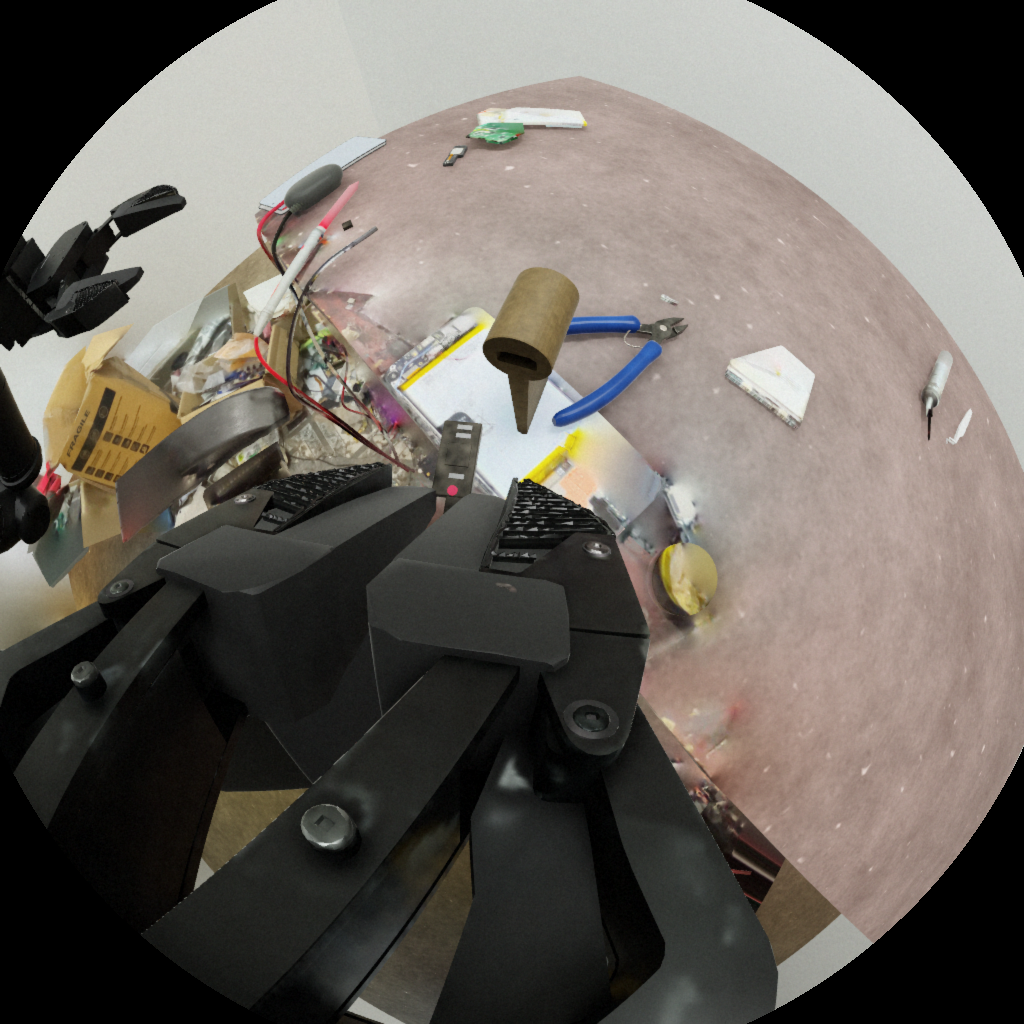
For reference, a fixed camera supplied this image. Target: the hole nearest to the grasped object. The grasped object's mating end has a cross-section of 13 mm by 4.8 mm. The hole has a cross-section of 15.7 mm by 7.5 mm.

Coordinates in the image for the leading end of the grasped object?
[463, 423]
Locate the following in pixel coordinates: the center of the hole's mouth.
[516, 360]
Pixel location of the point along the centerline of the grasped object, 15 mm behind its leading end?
[456, 465]
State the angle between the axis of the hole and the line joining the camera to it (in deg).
60
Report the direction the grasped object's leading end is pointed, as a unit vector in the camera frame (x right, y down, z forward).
[0.13, -0.98, 0.16]
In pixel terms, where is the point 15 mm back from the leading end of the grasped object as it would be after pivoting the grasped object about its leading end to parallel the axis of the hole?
[447, 462]
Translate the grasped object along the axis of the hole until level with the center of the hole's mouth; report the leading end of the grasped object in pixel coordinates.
[496, 351]
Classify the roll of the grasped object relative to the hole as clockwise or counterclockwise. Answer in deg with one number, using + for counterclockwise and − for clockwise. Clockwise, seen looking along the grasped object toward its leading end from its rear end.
-2
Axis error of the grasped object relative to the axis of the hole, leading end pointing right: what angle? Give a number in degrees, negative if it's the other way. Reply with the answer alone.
-12
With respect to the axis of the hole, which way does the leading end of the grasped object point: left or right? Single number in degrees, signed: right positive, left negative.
-12
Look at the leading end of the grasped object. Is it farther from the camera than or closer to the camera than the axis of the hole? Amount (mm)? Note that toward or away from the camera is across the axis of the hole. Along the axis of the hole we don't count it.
0.3 mm closer
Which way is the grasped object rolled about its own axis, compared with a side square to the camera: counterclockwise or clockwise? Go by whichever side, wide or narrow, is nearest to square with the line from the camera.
counterclockwise
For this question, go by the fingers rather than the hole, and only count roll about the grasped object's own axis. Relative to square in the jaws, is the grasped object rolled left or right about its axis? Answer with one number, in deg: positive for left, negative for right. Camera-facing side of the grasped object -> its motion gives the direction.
0
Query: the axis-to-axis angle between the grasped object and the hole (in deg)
13
